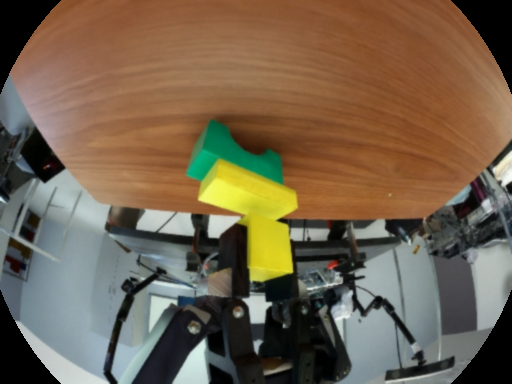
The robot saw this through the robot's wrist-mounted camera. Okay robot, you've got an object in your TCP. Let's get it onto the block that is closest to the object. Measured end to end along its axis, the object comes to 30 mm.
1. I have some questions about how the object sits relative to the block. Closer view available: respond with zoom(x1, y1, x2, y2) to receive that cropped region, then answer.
zoom(170, 160, 360, 350)
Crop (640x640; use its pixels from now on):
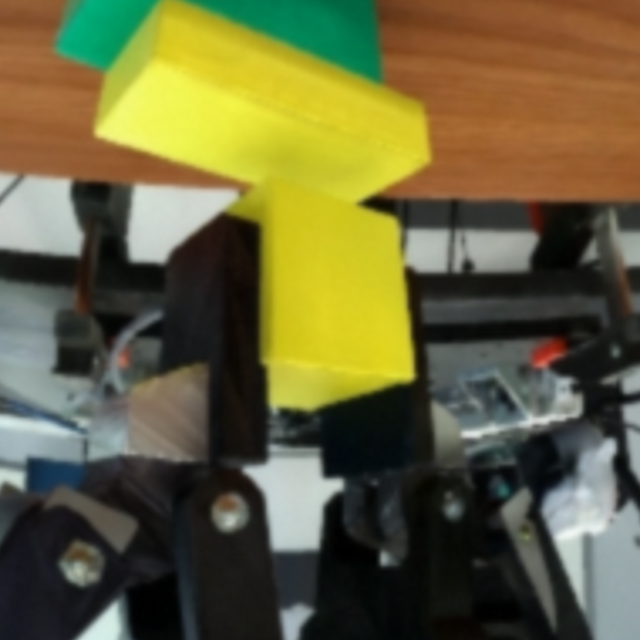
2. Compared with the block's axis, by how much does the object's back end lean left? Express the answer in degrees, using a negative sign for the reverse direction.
-1.6
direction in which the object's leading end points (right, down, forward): [-0.03, -0.79, 0.61]
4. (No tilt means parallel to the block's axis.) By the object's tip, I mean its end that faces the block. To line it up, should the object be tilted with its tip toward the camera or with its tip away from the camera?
Tilt it 4.7° with its tip toward the camera.
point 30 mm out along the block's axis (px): (263, 306)
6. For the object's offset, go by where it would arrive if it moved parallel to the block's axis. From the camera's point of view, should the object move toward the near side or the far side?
Toward the near side.
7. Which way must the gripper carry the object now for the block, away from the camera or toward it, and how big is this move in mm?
Toward the camera, 3.1 mm.
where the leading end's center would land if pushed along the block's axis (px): (290, 159)
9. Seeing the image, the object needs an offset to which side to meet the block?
The left
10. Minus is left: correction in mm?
-4.5 mm
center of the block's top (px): (266, 151)
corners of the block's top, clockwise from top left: (151, 58), (434, 164), (343, 213), (90, 136)
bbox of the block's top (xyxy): [90, 58, 434, 213]
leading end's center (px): (289, 229)
